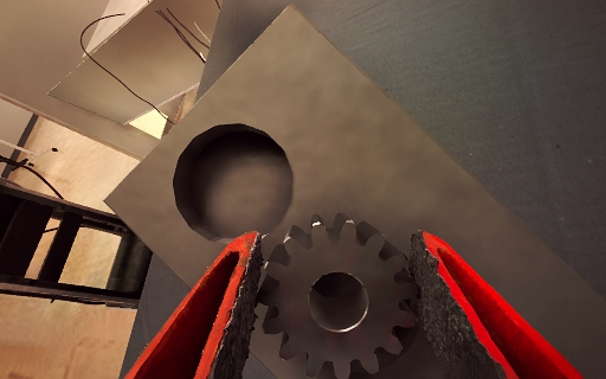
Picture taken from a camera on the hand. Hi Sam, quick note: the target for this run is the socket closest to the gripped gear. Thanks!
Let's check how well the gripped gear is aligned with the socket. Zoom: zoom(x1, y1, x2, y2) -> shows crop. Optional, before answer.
zoom(200, 39, 540, 379)
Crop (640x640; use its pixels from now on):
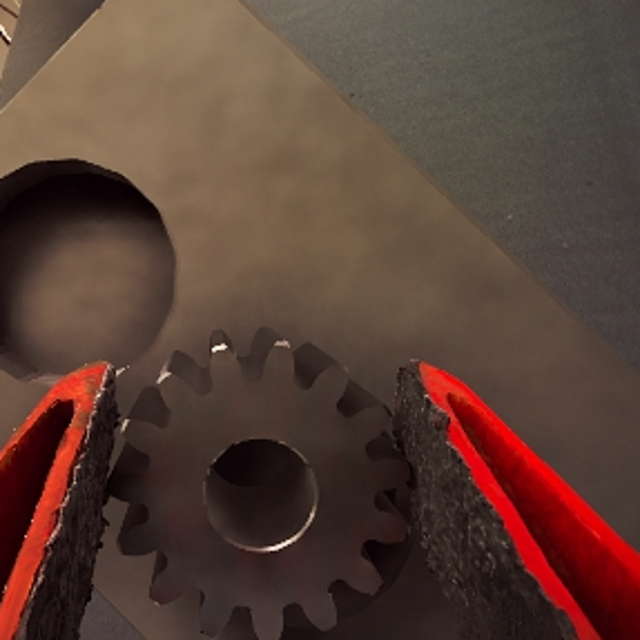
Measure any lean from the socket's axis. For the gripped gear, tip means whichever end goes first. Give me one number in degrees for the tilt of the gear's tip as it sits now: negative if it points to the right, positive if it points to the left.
+2°
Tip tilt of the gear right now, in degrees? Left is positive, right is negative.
+2°
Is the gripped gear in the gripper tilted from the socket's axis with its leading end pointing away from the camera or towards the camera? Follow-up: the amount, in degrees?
Towards, 2°
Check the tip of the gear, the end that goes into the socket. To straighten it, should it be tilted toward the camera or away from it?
Away from it
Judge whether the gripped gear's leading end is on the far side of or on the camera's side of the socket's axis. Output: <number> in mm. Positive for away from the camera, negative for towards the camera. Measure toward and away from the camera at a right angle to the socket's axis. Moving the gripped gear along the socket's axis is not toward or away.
-18.1
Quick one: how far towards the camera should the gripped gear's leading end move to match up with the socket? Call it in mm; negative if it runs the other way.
-18.1
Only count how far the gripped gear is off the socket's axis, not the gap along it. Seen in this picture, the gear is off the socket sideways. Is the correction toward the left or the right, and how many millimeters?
Toward the right, 6.3 mm
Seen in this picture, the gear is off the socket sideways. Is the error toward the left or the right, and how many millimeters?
Toward the left, 6.3 mm
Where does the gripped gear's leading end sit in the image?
[248, 443]
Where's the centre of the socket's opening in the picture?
[298, 509]
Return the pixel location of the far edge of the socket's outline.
[326, 625]
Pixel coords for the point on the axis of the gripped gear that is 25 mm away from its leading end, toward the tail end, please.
[259, 493]
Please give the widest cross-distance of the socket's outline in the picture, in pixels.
239 px
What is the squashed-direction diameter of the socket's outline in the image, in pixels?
232 px
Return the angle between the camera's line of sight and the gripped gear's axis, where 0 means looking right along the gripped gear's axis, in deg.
16°
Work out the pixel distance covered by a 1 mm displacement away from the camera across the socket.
5.1
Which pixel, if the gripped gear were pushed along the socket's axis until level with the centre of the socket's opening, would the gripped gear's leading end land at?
[246, 427]
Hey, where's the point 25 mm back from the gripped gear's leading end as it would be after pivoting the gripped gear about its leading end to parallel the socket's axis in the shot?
[253, 490]
